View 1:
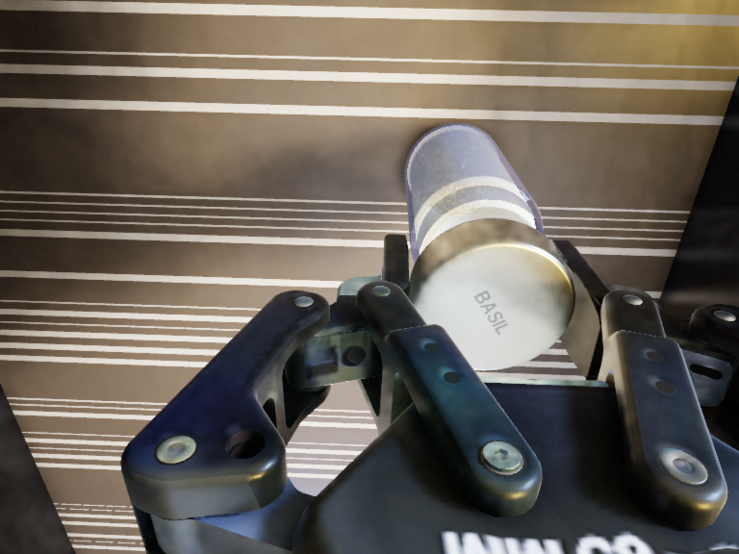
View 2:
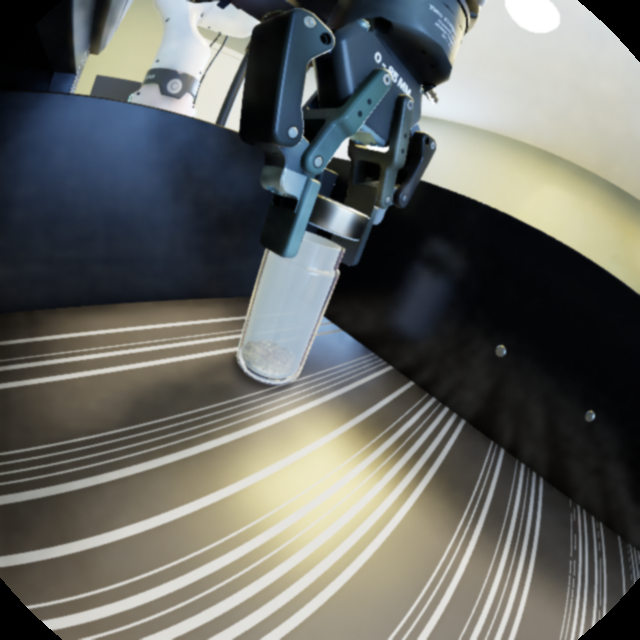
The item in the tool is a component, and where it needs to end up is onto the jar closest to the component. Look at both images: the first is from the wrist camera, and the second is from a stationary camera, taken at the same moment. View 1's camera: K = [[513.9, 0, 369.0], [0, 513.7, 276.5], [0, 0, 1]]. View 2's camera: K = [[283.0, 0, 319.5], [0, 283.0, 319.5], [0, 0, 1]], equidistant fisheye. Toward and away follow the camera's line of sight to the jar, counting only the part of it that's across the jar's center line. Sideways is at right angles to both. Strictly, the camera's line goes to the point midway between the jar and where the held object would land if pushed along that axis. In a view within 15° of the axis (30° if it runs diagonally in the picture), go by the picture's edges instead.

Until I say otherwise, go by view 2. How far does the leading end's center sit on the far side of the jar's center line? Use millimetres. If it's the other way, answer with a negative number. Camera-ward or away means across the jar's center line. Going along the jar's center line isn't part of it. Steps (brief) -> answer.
View 2: leading end at [320, 223], jar at [304, 257]
View 1: leading end at [484, 284], jar at [476, 242]
Let g be the gap along the axis, d the offset away from view 2's camera, and s the offset to the right in view 2
s ≈ 2.2 mm
In view 2 it looks 20.3 mm out along the axis: 0.98 g + 0.21 d = 20.3
In view 1 it looks -1.8 mm across the axis (right is positive): 0.94 d + 0.33 s = -1.8
Solving: g = 21.3 mm, d = -2.7 mm
Answer: -2.7
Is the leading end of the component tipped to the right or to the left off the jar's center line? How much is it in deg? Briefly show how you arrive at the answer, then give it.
Leading end at [320, 223]
10 mm back along its center line: [328, 206]
If it were straight, that would be at [327, 205]
The difference has a component of 1.1 px to the right
At about 1.89 px/mm, that's 1.1 / 1.89 = 0.6 mm
Its rear end leans asin(0.6 / 10) = 3° that way, so its leading end points to the left
Answer: Left, 3°
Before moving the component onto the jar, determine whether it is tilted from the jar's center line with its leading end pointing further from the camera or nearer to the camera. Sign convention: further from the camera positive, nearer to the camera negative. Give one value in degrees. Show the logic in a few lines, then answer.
If it were straight, the component would be seen about 86° from end-on
It's seen about 84° from end-on
Its rear end leans 86 - 84 = 2° nearer to the camera, so its leading end points further from the camera
Answer: 2
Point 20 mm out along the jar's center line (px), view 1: [486, 272]
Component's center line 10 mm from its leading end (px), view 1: [490, 304]
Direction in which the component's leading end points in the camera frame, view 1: [0.02, -0.55, 0.83]
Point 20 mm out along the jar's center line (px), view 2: [316, 223]
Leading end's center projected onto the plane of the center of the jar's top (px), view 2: [307, 259]
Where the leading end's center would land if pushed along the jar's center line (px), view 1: [474, 251]
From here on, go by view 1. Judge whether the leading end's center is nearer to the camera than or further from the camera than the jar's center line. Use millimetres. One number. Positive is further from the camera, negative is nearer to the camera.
3.0
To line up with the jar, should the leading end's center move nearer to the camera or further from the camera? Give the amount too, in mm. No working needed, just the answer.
Nearer, 3.0 mm
